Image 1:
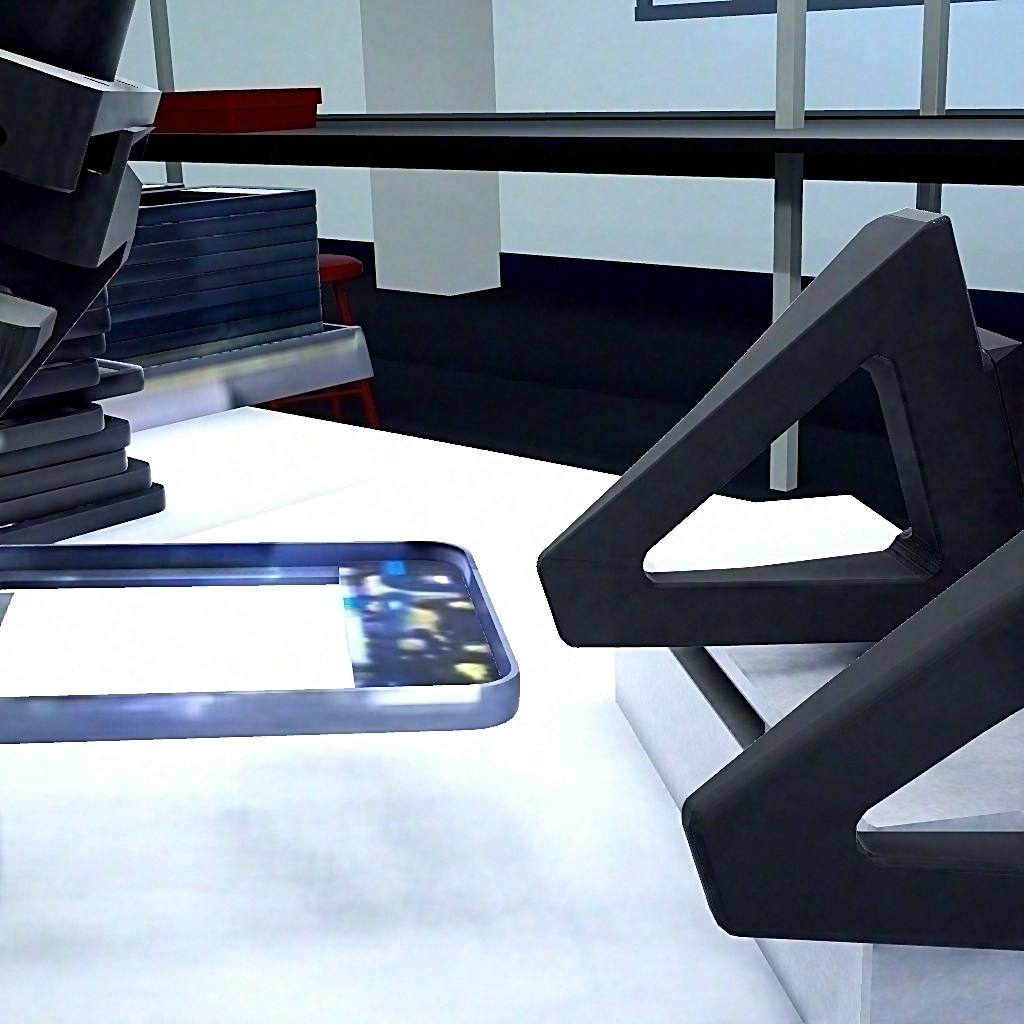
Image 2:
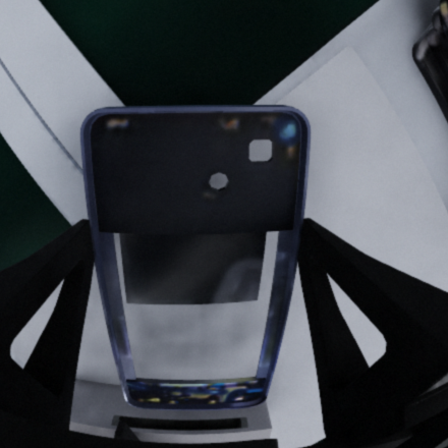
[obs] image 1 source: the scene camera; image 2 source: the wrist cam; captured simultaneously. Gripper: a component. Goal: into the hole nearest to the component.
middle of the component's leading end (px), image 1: (493, 621)
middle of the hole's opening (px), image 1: (690, 653)
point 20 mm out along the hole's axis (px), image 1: (576, 664)
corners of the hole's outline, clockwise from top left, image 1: (633, 559), (765, 723), (764, 777), (634, 601)
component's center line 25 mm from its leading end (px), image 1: (350, 624)
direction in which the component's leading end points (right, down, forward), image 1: [0.99, -0.01, 0.15]
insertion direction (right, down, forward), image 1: [0.99, -0.08, 0.15]
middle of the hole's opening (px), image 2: (179, 425)
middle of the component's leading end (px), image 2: (195, 406)
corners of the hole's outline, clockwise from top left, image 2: (119, 416), (240, 417), (241, 427), (117, 425)
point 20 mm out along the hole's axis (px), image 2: (177, 410)
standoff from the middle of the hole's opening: 32.3 mm
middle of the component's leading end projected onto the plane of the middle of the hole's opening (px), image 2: (196, 430)
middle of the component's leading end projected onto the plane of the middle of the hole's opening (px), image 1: (672, 605)
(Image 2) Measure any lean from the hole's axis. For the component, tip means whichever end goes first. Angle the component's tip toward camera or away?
toward
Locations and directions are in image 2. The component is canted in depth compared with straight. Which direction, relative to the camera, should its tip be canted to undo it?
Toward the camera
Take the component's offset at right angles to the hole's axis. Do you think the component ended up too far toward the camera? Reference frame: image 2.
Yes
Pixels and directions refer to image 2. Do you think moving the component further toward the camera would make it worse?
Yes
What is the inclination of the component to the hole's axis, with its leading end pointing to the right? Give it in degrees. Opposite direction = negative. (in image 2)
-0.9
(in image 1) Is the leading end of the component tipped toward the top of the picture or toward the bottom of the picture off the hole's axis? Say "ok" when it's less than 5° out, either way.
ok
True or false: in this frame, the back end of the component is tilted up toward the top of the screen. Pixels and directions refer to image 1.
True
